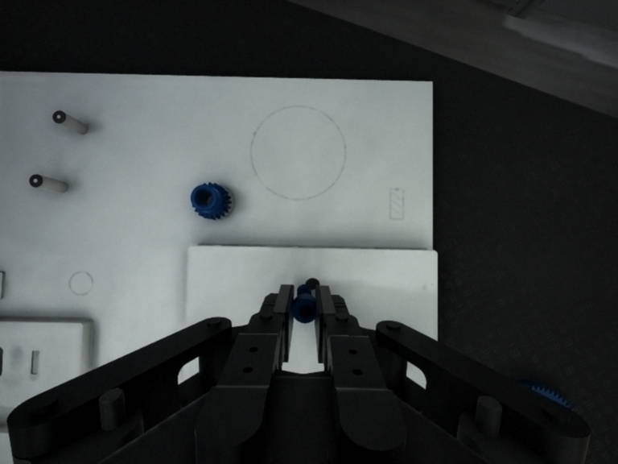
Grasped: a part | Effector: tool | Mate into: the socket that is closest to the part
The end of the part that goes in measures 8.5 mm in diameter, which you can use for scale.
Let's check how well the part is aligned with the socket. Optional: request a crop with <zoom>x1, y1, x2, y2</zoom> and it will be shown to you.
<zoom>250, 260, 350, 360</zoom>
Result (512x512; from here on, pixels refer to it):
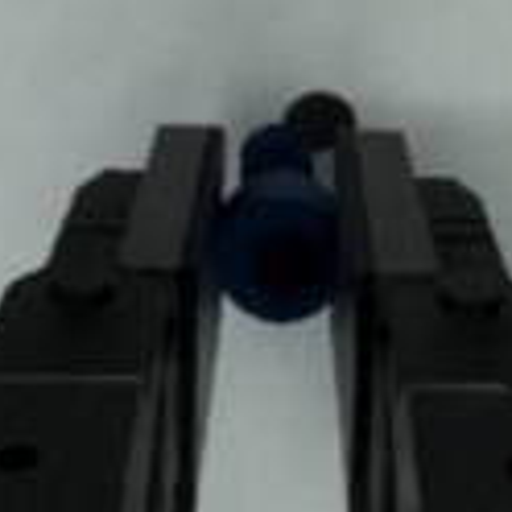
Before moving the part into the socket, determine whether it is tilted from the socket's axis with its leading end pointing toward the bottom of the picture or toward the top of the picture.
Up
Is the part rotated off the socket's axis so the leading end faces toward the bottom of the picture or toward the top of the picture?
Up
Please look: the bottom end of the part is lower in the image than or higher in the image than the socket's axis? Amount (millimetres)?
Lower, 2.6 mm
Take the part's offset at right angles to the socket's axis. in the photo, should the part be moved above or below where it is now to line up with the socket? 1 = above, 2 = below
1
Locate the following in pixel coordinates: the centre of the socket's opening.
(319, 131)
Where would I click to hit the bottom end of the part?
(275, 157)
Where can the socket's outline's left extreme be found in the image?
(280, 131)
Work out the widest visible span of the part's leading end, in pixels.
73 px
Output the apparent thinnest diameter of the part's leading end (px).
69 px
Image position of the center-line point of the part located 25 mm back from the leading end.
(280, 245)
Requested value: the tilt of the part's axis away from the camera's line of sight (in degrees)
20°
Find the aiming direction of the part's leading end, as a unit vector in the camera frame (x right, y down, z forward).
[-0.04, -0.15, 0.99]
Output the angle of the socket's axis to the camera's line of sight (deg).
8°
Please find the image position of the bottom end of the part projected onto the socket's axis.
(320, 133)
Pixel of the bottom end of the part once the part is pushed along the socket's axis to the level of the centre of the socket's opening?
(276, 154)
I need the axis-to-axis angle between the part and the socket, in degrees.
11°
